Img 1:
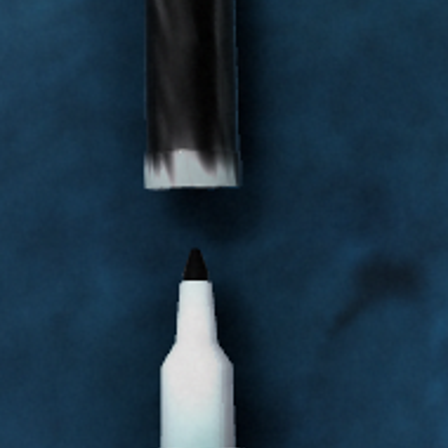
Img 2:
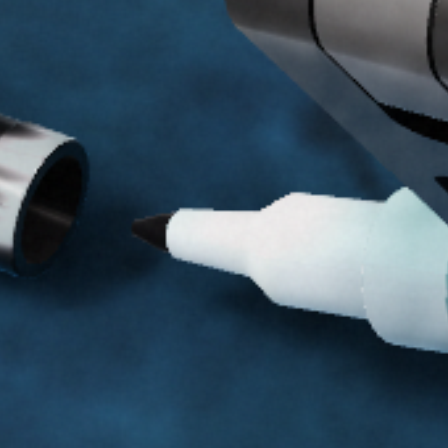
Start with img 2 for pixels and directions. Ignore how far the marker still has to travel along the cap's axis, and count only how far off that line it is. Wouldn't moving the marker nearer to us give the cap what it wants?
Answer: No
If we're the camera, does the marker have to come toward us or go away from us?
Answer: away from us
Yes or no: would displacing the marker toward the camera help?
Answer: No
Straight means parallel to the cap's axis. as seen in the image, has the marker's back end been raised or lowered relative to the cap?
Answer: it's been raised.
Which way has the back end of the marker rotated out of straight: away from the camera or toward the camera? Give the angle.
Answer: Toward the camera, 15°
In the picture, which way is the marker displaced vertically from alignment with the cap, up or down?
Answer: Up
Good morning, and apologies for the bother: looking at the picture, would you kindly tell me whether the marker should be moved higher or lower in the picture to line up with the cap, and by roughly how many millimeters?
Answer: Lower, by 2 mm
